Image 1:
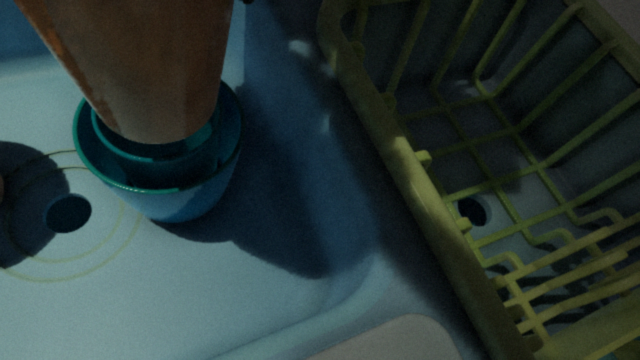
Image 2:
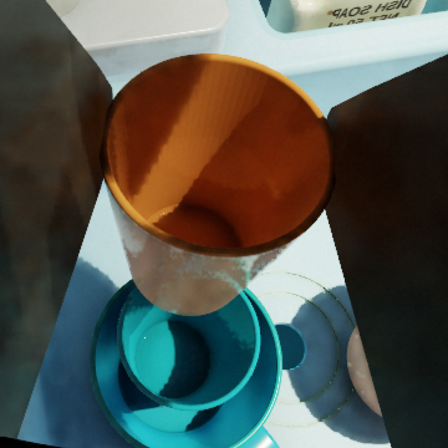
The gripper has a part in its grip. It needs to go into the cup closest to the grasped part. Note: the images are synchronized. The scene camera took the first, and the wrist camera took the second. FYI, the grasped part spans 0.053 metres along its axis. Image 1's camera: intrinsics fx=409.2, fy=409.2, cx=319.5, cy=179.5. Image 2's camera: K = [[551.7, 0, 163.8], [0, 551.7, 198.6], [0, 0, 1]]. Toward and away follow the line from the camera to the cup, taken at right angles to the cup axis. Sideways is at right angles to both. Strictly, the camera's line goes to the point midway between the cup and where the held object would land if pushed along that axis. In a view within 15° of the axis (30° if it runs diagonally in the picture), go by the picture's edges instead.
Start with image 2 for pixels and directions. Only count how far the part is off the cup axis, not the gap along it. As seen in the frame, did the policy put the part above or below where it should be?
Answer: Above

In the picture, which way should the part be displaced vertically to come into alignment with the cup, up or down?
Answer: Down

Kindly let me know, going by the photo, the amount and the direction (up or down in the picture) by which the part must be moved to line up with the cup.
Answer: Down, 14.4 mm

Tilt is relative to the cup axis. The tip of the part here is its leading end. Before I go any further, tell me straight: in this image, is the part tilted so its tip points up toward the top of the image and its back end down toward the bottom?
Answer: No

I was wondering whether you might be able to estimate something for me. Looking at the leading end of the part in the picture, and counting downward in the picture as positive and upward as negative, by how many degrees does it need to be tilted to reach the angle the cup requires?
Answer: -4°

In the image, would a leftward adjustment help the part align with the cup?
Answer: No
